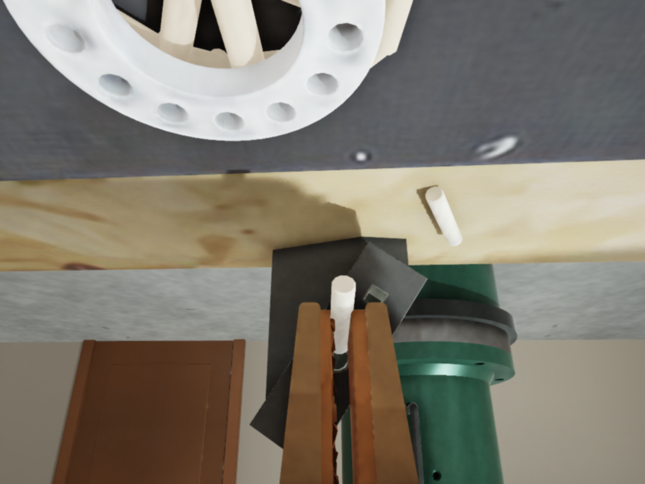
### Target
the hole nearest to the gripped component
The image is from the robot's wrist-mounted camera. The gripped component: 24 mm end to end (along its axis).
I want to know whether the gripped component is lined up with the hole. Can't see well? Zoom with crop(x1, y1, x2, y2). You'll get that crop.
crop(250, 250, 430, 430)
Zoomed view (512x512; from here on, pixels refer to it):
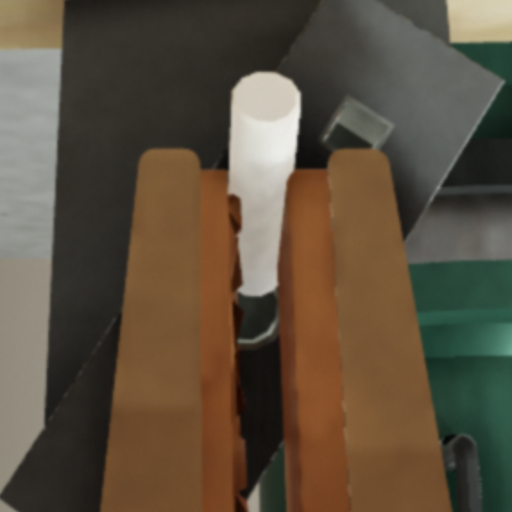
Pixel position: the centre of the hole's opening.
[246, 306]
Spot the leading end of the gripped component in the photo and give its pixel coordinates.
[253, 271]
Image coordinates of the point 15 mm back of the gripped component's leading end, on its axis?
[261, 167]
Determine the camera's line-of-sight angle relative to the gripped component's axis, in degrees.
29
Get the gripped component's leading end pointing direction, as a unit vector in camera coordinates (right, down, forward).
[-0.01, 0.66, 0.75]
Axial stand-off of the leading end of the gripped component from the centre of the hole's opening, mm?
Hard to tell from nearly end-on: probably 0 to 9 mm. A side view would settle it.
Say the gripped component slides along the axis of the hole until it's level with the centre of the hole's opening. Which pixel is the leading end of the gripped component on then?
[252, 273]
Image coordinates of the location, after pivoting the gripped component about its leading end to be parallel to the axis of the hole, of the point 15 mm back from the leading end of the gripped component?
[256, 265]
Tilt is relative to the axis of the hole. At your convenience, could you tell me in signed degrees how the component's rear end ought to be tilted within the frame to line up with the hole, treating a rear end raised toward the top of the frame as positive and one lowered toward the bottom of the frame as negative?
-28°
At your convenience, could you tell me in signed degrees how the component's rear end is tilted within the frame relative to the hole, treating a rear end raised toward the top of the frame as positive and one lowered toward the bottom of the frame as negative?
+28°
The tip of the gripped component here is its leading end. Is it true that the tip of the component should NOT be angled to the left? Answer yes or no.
yes
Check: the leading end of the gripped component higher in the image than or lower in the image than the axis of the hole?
Higher
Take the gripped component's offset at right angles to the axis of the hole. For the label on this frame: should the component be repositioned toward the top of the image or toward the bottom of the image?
Bottom
